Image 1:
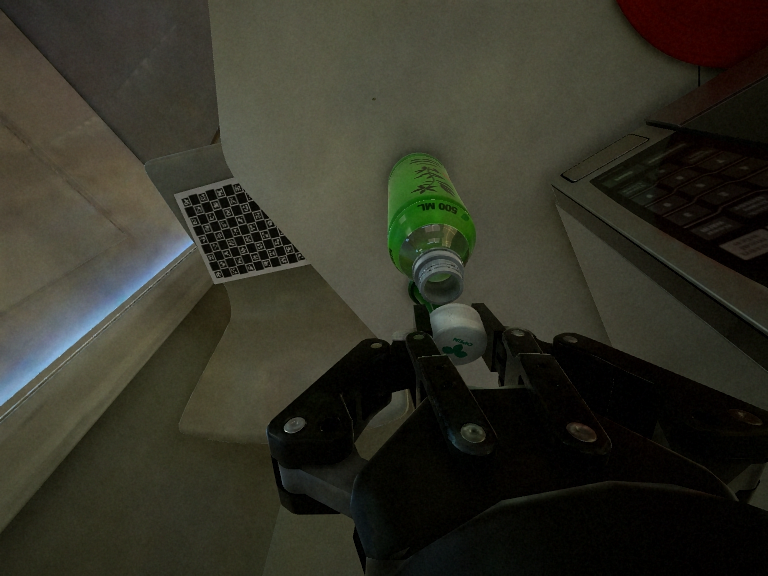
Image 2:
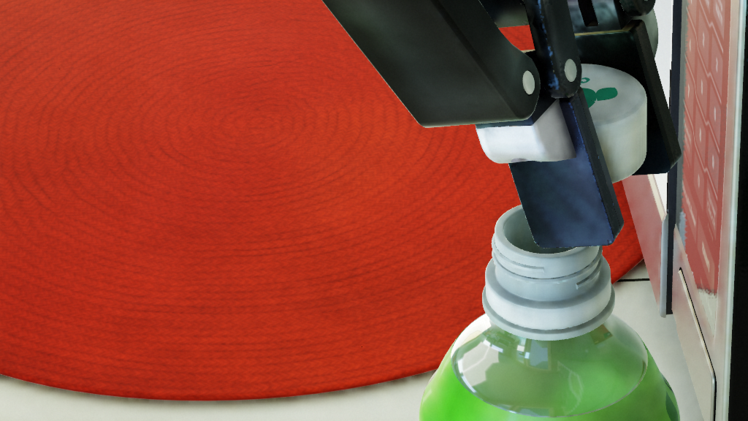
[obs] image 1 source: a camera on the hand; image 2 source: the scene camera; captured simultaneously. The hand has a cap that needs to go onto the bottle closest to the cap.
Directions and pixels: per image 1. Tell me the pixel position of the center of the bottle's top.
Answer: (442, 288)

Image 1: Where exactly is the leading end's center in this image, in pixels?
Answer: (452, 323)

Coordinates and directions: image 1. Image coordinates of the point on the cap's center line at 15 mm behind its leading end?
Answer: (457, 344)

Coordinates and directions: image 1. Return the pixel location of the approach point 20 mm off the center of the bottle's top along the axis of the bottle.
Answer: (447, 311)

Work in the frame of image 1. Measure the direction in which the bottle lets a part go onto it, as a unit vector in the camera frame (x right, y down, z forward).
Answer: [0.02, -0.59, 0.80]

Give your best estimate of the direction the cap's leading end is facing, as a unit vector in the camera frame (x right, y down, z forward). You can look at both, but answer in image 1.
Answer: [0.02, -0.59, 0.81]

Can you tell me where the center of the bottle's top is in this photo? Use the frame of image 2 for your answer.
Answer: (546, 228)

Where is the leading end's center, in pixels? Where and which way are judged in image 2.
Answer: (582, 155)

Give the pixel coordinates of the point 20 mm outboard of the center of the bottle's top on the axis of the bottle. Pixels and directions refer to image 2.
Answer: (546, 158)

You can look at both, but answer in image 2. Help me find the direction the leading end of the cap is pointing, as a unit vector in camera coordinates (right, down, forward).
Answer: [0.04, 0.84, 0.55]

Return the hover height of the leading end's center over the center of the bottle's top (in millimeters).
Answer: 21.0 mm

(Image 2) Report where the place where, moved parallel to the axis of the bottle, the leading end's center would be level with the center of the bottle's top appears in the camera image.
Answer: (582, 229)

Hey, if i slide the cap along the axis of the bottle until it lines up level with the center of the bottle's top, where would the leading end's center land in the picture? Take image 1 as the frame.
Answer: (446, 299)

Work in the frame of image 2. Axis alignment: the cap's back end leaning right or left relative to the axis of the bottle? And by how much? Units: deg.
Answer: 0°

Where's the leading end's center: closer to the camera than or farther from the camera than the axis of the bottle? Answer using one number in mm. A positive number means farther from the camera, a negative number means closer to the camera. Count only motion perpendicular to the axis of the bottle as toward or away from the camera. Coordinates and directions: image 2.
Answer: -0.6

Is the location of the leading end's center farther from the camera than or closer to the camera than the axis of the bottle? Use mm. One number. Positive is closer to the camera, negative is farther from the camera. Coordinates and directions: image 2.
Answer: 0.6

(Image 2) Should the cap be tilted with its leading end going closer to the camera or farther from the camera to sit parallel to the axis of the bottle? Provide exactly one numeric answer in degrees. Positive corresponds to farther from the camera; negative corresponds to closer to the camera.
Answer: 0

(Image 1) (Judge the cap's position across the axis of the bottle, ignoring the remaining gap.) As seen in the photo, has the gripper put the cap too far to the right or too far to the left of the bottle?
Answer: It has put it too far to the right.

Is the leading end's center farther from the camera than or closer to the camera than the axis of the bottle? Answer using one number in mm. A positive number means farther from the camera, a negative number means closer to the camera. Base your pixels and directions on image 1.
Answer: 8.5
